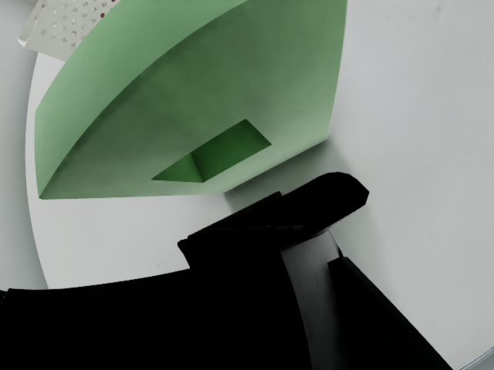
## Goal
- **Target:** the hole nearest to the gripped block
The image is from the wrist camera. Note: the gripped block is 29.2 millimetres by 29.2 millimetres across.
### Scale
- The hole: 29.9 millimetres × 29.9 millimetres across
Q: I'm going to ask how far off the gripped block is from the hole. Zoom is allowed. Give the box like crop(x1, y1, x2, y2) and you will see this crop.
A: crop(110, 80, 350, 320)
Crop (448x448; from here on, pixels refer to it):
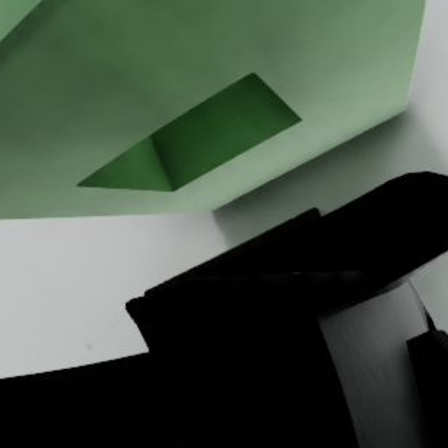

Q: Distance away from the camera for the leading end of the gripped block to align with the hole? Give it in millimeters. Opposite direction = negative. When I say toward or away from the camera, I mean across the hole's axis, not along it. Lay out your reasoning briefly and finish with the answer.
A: Leading end at (247, 246), hole at (202, 147)
Gap along the axis ≈ 16.9 mm
Pushed straight in, it lands at (208, 160)
Its miss has a component of 14.7 px away from the camera
Scale that way ≈ 1.69 px/mm
Offset = 14.7 / 1.69 = 8.7 mm
So: -8.7

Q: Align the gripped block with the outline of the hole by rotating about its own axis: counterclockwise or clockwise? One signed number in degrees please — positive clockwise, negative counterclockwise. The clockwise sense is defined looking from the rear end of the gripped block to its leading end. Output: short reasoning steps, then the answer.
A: Across its leading end, its midline runs from (179, 279) to (322, 208)
Matched to the hole, that would run from (182, 278) to (322, 208)
So it's rolled about 5° clockwise
So: -5

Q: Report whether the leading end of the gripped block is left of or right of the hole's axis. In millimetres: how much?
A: right, 0.1 mm
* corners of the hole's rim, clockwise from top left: (74, 186), (253, 71), (302, 120), (173, 191)
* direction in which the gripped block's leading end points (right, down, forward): [-0.44, -0.89, 0.15]
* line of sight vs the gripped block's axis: 87 deg
